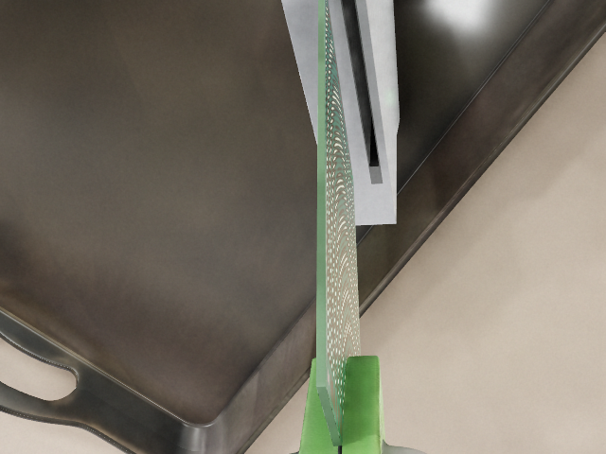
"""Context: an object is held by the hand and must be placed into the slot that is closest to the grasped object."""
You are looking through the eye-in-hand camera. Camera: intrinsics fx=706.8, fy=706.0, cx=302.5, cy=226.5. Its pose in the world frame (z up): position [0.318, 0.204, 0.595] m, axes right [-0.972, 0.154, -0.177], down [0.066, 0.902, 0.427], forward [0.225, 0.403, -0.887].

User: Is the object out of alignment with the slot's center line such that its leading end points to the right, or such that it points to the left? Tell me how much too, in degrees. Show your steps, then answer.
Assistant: Leading end at [338, 92]
50 mm back along its center line: [341, 214]
If it were straight, that would be at [329, 223]
The difference has a component of 11.8 px to the right
At about 3.79 px/mm, that's 11.8 / 3.79 = 3.1 mm
Its tail end leans asin(3.1 / 50) = 4° that way, so its leading end points to the left
Answer: left, 4°
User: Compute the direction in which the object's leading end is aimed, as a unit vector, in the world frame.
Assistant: [0.08, -0.43, -0.90]
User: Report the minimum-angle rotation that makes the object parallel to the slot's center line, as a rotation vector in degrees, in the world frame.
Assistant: [-4, 4, -2]
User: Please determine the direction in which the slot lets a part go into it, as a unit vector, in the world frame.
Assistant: [0.00, -0.49, -0.87]
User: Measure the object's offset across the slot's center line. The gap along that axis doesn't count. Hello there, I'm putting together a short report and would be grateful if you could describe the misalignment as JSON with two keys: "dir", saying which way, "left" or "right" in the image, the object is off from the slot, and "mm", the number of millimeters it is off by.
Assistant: {"dir": "left", "mm": 6.7}
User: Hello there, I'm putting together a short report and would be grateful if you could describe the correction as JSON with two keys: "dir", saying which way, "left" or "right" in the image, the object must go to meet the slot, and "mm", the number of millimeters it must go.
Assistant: {"dir": "right", "mm": 6.7}
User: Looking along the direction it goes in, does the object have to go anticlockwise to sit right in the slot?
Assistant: Yes
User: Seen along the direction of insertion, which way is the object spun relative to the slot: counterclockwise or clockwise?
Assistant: It's spun clockwise.
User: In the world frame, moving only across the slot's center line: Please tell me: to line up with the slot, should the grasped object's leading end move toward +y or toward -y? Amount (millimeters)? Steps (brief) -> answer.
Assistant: Move to the right ≈ 6.7 mm, along [-0.98, 0.18, -0.10]
Move away from the viewer ≈ -0.4 mm, along [0.21, 0.85, -0.48]
y: 6.7 × 0.18 + -0.4 × 0.85 = 0.9 mm
Answer: +y, 0.9 mm
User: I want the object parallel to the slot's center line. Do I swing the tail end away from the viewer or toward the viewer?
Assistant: away
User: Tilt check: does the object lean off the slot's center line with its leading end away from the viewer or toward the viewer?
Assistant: away
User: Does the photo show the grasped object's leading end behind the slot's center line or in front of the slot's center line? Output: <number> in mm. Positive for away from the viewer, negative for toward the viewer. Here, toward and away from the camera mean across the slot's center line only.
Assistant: 0.4
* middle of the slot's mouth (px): [360, 80]
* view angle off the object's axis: 39°
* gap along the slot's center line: 5.0 mm
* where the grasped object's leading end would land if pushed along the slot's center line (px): [339, 80]
